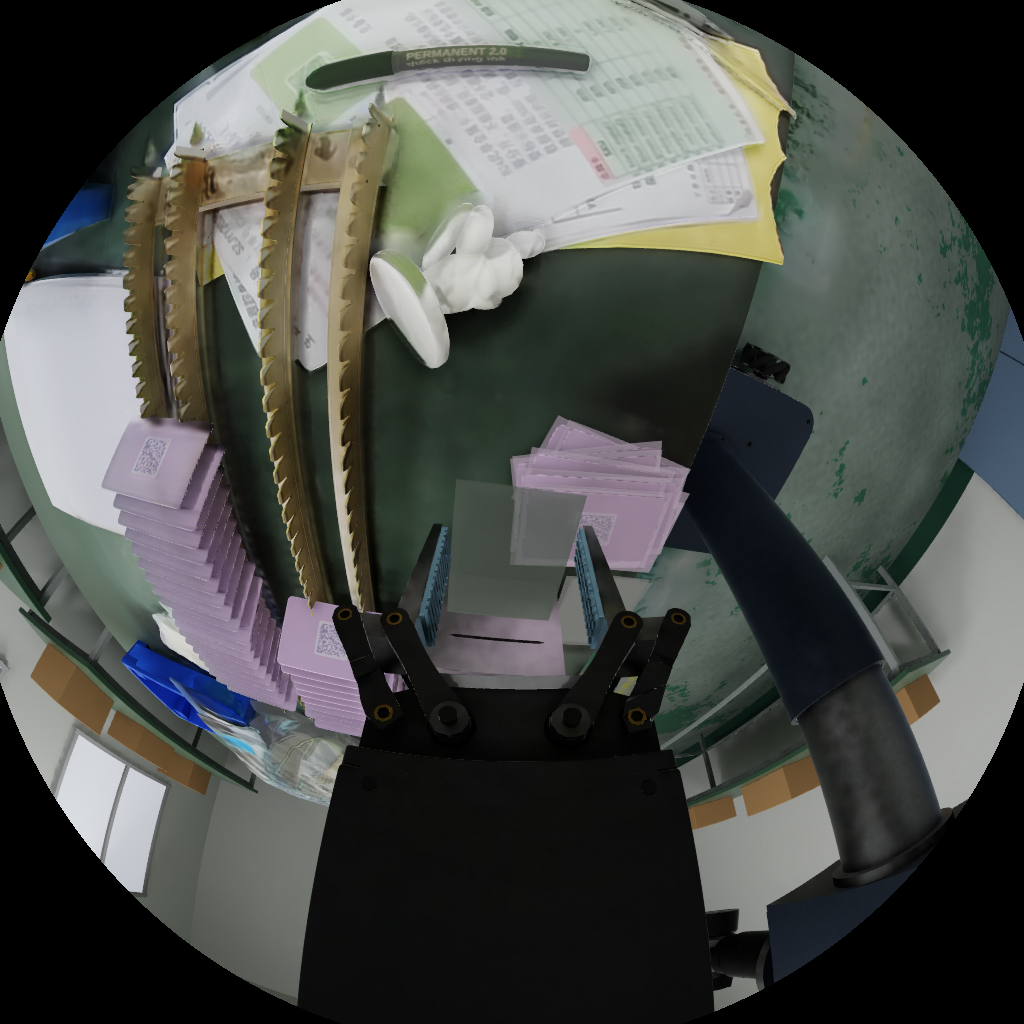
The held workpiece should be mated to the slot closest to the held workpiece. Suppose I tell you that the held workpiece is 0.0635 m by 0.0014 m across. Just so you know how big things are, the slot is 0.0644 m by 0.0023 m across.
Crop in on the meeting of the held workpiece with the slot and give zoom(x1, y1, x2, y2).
zoom(400, 470, 630, 700)
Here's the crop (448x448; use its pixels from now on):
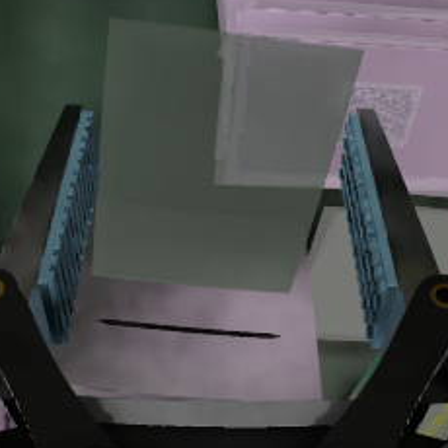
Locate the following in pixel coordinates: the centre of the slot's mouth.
[189, 330]
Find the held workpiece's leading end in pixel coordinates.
[191, 285]
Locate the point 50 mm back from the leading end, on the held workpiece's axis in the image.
[214, 165]
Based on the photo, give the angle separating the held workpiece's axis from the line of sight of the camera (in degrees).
42°
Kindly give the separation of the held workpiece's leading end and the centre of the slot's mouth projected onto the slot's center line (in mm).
25.0 mm
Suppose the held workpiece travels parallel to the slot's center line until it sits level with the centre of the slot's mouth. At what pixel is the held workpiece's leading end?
[183, 328]
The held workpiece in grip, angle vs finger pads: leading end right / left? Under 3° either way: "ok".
left
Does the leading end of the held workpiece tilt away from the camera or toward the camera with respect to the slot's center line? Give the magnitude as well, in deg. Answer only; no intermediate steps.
toward, 4°
